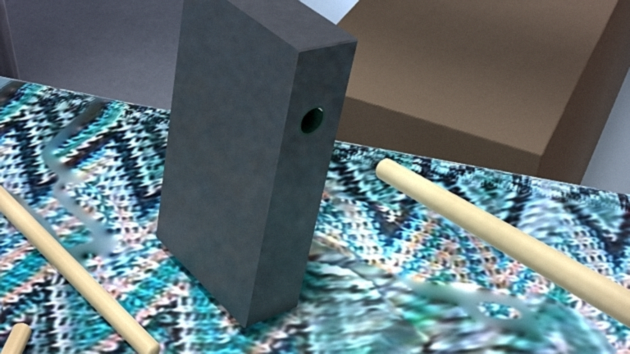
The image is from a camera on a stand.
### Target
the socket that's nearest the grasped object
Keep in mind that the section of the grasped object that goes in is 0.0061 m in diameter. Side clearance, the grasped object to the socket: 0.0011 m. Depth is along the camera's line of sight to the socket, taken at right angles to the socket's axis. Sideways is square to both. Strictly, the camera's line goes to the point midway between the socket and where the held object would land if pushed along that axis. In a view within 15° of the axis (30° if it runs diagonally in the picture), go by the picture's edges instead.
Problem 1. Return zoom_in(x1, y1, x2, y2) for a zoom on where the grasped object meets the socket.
zoom_in(270, 20, 510, 260)
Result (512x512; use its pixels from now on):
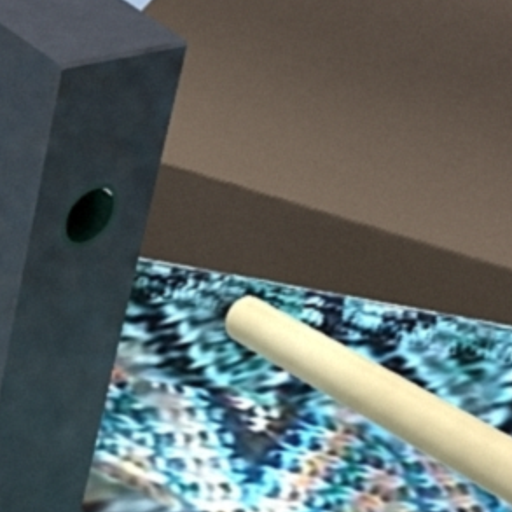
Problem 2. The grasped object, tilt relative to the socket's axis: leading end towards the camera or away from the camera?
Away
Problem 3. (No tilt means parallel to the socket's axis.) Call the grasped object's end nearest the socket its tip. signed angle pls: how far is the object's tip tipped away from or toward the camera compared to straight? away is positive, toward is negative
+10.5°
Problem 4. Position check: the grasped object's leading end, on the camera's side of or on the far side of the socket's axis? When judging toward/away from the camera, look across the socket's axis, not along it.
Camera's side
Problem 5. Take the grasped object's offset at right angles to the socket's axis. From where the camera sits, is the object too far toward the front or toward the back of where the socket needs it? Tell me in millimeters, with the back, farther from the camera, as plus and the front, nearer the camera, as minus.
-1.5 mm
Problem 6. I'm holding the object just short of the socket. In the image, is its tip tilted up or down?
Down
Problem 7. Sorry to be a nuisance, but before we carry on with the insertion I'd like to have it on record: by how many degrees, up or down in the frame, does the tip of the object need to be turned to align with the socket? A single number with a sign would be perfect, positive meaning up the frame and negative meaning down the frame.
+5.3°
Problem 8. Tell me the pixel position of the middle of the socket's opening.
(89, 215)
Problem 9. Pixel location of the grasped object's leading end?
(238, 314)
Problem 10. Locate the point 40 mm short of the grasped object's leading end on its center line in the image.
(466, 444)
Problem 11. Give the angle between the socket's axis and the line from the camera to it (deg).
52.0°
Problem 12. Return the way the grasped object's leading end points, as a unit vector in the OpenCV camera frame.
[-0.58, -0.37, 0.72]
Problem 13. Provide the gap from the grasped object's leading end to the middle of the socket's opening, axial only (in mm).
29.7 mm
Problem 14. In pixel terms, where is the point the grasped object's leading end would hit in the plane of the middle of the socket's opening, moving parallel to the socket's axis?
(91, 203)
